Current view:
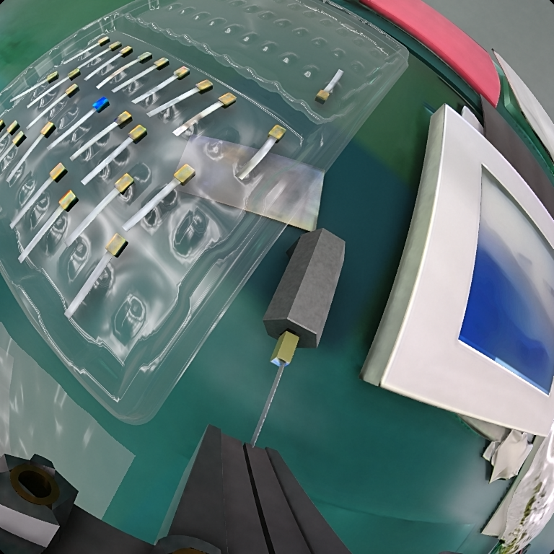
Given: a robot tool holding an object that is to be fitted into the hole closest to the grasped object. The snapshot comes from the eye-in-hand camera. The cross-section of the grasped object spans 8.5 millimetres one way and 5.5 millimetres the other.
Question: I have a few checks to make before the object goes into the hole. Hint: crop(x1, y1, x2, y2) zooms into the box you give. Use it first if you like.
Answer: crop(240, 290, 370, 420)
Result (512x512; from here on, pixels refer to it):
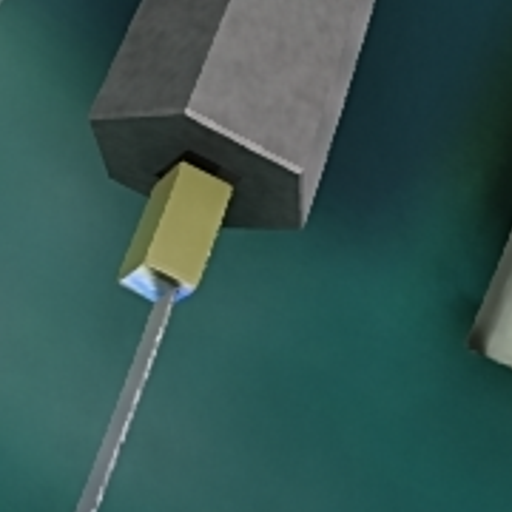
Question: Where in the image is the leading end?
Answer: [193, 184]
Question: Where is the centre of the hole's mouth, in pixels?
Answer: [197, 177]
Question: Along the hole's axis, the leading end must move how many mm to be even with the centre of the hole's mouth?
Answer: 2.1 mm
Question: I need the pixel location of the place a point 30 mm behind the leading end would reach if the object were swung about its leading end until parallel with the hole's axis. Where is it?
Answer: [76, 470]
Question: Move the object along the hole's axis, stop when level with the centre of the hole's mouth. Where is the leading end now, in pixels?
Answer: [200, 166]
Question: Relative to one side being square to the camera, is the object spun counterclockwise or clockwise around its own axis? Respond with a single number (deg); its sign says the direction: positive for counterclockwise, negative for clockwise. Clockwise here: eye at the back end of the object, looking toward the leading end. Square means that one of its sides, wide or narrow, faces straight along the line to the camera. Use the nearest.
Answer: -13.6
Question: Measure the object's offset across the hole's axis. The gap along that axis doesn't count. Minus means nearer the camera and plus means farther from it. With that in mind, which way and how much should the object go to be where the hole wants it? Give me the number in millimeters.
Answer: +2.6 mm
